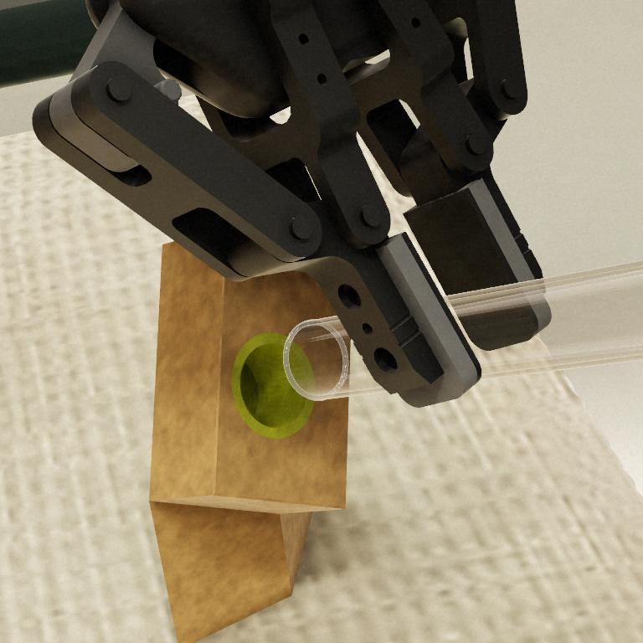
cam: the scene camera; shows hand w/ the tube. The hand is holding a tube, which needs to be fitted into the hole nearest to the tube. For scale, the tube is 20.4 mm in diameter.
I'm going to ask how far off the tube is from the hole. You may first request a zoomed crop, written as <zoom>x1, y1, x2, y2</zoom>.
<zoom>150, 80, 540, 470</zoom>
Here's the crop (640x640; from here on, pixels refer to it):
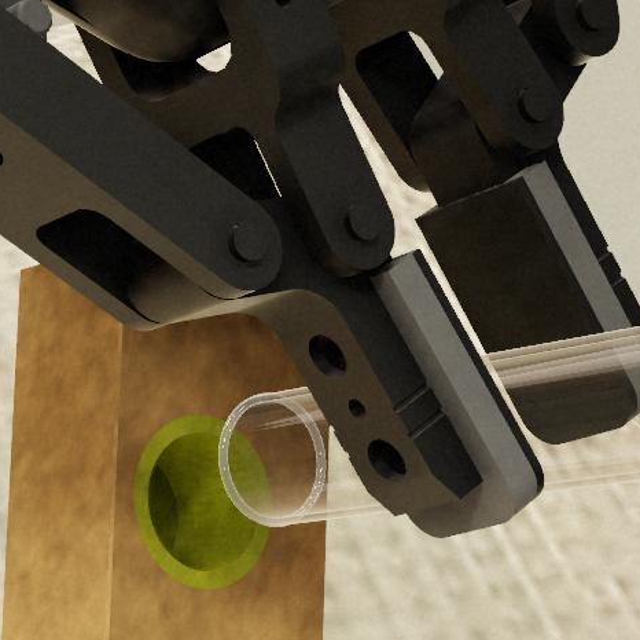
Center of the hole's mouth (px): (204, 501)
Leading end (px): (270, 460)
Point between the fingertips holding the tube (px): (520, 422)
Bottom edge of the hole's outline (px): (215, 570)
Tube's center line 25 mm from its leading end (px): (376, 443)
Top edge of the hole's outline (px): (192, 432)
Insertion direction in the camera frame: [-0.63, 0.13, 0.77]
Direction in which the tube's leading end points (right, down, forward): [-0.62, 0.11, 0.78]
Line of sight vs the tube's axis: 38.7°
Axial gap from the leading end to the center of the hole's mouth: 8.2 mm
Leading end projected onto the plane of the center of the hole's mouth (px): (236, 466)

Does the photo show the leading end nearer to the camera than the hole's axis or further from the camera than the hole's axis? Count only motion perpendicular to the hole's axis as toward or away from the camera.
Further

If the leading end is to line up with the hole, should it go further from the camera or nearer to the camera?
Nearer

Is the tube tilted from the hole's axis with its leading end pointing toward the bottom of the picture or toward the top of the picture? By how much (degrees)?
0.8° up

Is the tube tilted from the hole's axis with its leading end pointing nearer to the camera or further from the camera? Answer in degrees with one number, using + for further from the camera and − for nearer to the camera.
0.8
